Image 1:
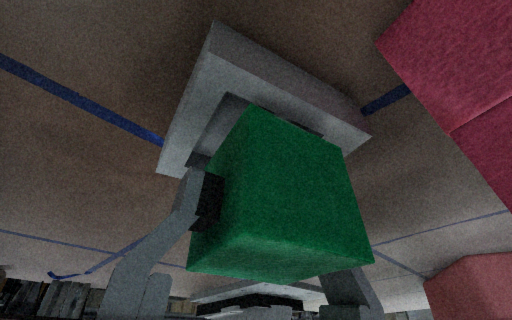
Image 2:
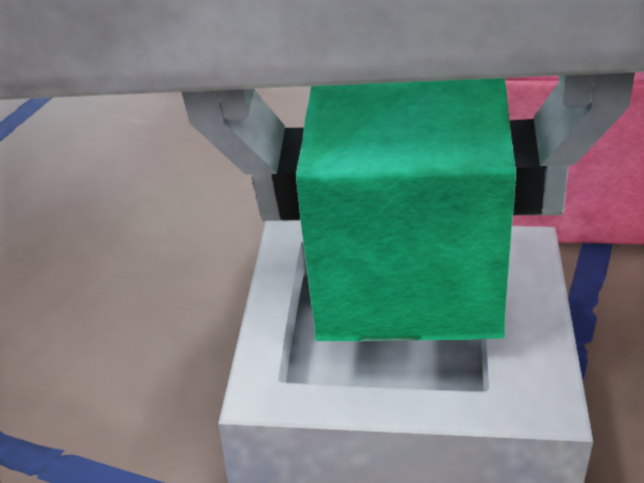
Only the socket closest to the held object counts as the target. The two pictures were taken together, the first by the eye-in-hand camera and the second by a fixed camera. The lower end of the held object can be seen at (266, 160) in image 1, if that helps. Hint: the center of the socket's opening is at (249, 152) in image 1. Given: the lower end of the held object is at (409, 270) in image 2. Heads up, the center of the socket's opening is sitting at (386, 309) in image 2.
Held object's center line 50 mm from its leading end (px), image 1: (264, 270)
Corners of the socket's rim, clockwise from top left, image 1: (226, 90), (324, 135), (263, 189), (182, 166)
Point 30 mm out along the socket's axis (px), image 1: (250, 204)
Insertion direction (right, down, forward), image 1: [-0.03, -0.78, 0.62]
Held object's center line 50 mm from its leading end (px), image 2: (398, 108)
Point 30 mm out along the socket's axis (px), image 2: (387, 218)
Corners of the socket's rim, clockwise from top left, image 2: (300, 240), (480, 245), (491, 392), (275, 383)
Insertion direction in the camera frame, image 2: [0.04, 0.78, 0.62]
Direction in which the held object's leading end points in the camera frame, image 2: [0.11, 0.77, 0.63]
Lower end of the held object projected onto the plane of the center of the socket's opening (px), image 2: (408, 292)
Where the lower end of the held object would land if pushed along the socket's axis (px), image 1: (265, 147)

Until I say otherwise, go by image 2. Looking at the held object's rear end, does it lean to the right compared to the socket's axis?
No

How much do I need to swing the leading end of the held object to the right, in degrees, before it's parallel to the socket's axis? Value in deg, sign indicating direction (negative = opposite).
-4

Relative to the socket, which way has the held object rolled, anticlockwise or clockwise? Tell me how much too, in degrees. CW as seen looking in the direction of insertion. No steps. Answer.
0 degrees

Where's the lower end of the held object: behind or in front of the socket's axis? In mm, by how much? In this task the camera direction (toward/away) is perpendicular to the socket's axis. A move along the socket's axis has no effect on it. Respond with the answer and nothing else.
Behind, 7 mm

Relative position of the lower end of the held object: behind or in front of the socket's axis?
Behind

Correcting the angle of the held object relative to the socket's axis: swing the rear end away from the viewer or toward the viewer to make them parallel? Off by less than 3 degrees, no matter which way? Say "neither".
neither

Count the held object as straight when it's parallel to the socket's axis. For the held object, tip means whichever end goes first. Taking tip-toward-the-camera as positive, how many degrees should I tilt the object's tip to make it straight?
2 degrees

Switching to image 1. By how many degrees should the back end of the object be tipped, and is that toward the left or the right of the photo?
5°, toward the right.
